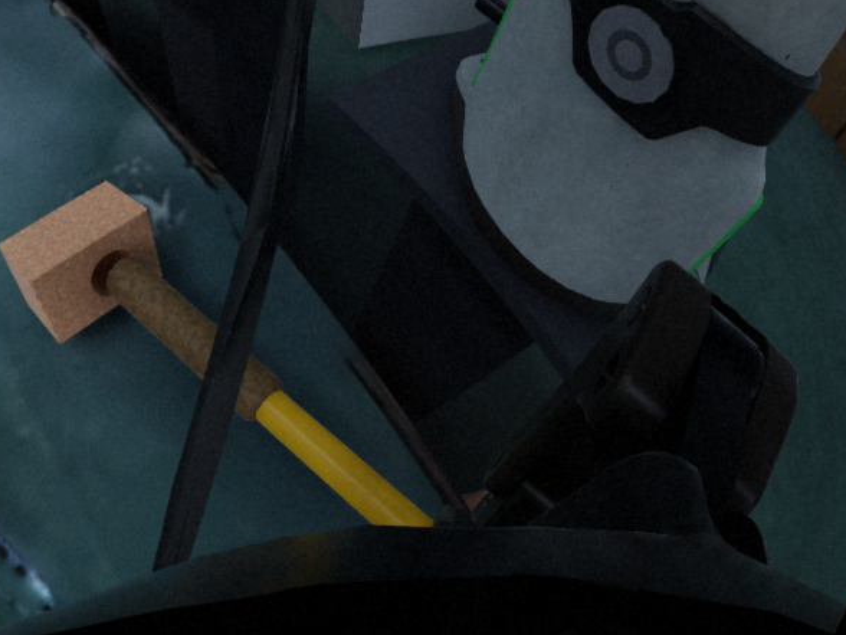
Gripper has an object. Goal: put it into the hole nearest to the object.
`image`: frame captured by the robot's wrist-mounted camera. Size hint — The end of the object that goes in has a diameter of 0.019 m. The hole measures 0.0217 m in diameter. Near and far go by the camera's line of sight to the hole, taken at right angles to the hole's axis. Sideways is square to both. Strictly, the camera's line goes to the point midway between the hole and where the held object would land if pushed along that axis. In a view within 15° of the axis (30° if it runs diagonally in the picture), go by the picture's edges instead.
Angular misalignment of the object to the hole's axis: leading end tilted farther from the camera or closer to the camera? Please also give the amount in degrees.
Closer, 1.1 degrees

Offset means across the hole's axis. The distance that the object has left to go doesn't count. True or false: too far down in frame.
False

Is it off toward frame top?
Yes
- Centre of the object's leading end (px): (121, 273)
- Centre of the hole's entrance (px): (113, 273)
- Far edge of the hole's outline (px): (127, 285)
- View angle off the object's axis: 48.4 degrees
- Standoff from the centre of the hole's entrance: 3.0 mm
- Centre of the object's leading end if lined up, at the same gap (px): (117, 277)
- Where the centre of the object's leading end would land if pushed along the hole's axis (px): (117, 270)
